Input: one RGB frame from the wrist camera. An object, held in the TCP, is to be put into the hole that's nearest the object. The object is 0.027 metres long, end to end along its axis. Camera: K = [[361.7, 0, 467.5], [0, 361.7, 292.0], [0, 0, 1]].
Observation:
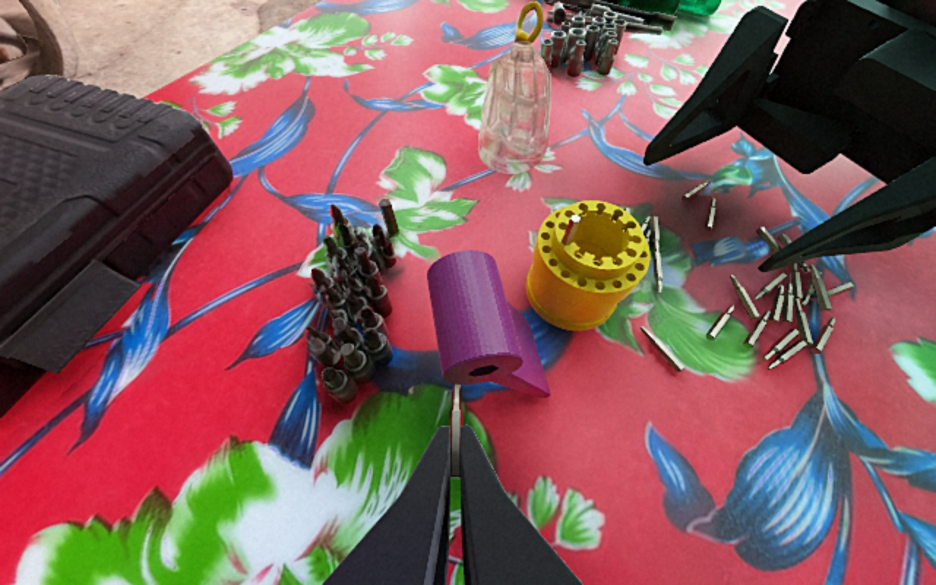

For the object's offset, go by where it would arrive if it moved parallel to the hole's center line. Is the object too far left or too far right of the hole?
left

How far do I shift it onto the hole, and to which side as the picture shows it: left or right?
9.3 mm to the right

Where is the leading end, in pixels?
(456, 384)

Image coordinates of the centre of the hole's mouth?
(483, 371)

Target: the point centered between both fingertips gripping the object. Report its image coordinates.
(455, 442)

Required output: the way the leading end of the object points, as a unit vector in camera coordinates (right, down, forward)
[0.00, -0.84, 0.55]

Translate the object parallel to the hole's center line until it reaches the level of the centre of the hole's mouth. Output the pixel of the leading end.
(455, 378)
